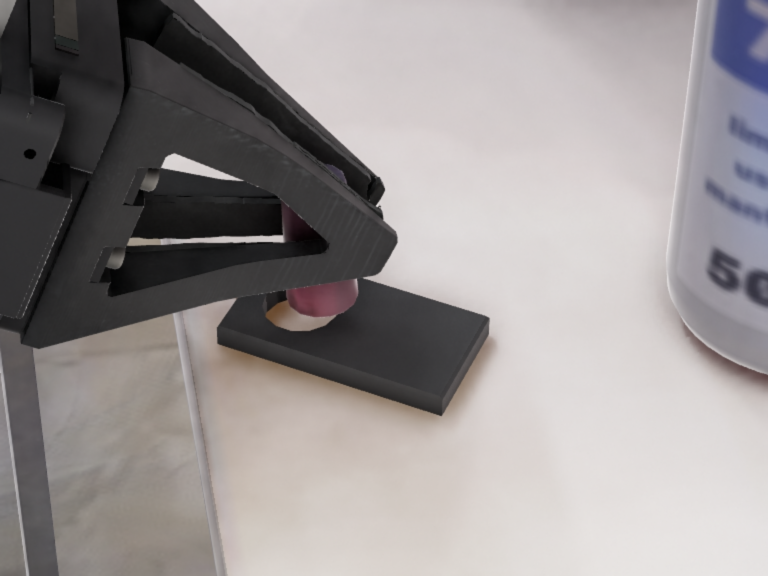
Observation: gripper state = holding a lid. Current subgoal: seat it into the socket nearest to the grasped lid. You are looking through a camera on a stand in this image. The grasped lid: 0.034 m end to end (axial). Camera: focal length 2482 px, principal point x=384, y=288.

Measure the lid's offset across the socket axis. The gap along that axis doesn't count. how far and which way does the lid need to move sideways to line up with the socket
5.1 mm left
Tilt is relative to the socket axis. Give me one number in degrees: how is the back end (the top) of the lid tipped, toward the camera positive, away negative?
-7°
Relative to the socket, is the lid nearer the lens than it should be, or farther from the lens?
Nearer
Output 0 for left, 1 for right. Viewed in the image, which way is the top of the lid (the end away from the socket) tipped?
0
